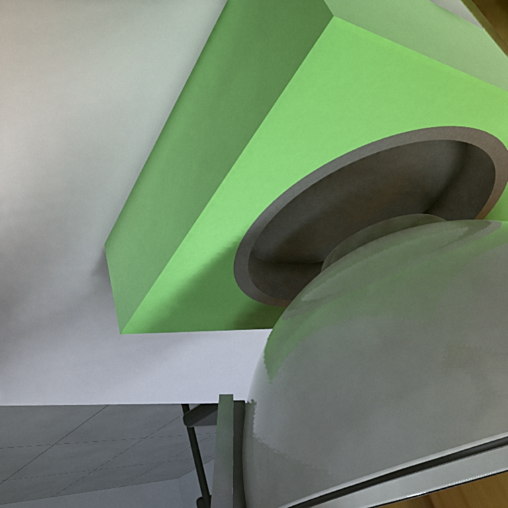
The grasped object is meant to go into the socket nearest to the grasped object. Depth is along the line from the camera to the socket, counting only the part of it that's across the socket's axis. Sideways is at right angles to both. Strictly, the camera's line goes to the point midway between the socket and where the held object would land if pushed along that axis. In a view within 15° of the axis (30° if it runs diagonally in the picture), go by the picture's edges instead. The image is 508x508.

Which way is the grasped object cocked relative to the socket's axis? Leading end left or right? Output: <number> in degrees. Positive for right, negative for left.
3
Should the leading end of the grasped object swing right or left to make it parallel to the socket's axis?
left
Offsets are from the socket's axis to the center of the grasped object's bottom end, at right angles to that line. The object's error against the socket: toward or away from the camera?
Away
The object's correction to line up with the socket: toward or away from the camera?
Toward
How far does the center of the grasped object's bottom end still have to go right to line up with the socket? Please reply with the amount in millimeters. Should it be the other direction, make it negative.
-1.1
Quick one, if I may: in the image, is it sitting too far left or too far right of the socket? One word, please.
right
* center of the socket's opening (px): (370, 235)
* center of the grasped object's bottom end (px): (384, 254)
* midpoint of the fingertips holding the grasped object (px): (254, 409)
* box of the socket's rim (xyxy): [247, 139, 495, 301]
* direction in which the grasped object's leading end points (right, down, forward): [-0.23, -0.83, 0.50]
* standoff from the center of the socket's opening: 3.3 mm
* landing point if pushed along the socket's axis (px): (380, 245)
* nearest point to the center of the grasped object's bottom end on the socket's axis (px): (375, 244)
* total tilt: 4 deg
